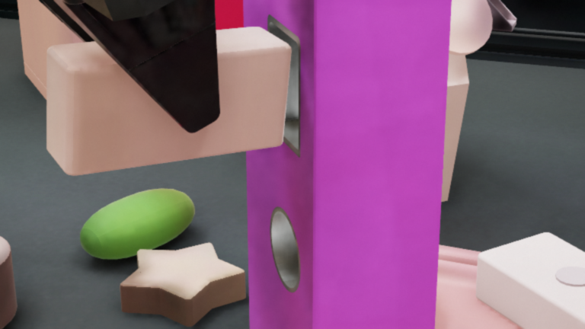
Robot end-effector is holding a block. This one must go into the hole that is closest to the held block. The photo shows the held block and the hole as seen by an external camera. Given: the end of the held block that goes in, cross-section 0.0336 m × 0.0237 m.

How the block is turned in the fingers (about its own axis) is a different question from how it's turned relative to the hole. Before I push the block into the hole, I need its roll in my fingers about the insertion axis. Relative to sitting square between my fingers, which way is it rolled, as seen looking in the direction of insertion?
Clockwise

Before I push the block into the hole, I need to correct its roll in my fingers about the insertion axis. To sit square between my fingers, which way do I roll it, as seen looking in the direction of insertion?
Counterclockwise

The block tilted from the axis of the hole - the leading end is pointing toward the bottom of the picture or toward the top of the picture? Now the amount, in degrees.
1 degree down

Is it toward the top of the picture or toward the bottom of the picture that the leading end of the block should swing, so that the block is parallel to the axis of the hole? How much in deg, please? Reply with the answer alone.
1 degree up

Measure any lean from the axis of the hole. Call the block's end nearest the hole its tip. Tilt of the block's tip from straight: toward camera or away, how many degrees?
Away, 10°

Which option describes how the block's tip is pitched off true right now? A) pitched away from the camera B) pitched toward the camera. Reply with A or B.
A

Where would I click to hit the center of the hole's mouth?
[283, 85]

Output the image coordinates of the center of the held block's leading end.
[273, 85]

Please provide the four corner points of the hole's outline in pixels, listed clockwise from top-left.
[269, 18], [298, 44], [298, 152], [270, 122]

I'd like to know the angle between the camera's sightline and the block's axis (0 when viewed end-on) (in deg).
62

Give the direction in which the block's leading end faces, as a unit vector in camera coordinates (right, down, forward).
[0.87, -0.13, 0.47]

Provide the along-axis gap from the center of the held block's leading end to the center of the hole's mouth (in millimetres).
3.3

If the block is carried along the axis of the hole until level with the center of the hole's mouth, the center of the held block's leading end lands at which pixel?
[283, 83]

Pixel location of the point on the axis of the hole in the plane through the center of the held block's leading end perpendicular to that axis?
[273, 86]

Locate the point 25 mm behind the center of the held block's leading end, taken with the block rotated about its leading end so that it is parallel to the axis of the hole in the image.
[197, 95]
